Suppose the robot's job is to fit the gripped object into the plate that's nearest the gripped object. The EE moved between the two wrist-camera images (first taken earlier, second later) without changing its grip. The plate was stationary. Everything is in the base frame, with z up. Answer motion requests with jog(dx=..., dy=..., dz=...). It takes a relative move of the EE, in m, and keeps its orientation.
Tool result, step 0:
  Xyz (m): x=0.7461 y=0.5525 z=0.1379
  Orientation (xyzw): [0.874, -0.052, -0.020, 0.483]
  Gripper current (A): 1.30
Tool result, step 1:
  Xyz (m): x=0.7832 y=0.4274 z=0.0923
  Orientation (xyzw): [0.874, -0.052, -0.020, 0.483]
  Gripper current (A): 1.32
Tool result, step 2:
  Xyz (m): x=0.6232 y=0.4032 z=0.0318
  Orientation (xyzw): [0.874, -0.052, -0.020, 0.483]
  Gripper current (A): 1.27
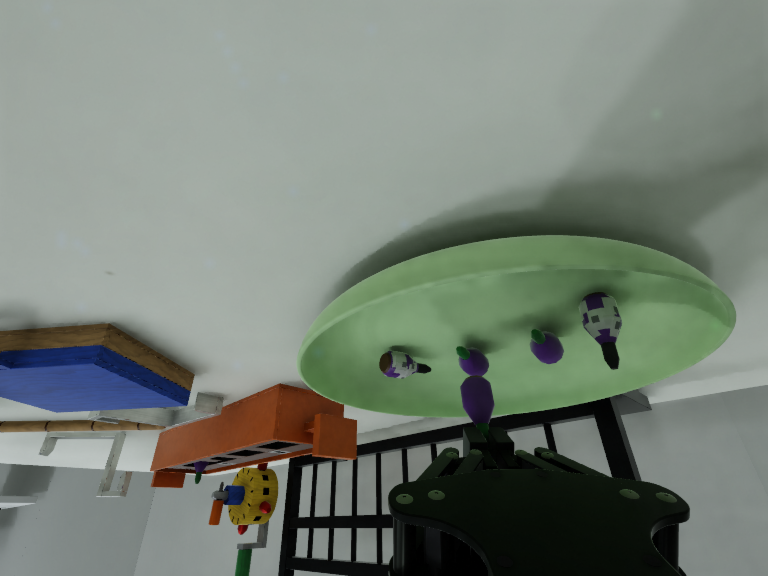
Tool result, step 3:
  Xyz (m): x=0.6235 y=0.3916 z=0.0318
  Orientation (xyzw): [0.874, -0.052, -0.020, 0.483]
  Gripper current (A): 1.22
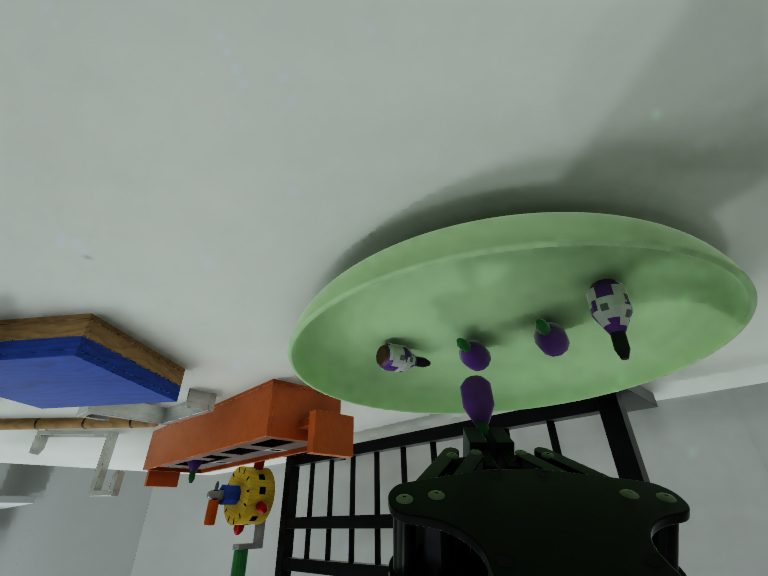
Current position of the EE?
x=0.6235 y=0.3916 z=0.0318
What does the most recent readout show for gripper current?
1.22 A
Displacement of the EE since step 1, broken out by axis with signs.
x=-0.1597 y=-0.0358 z=-0.0605
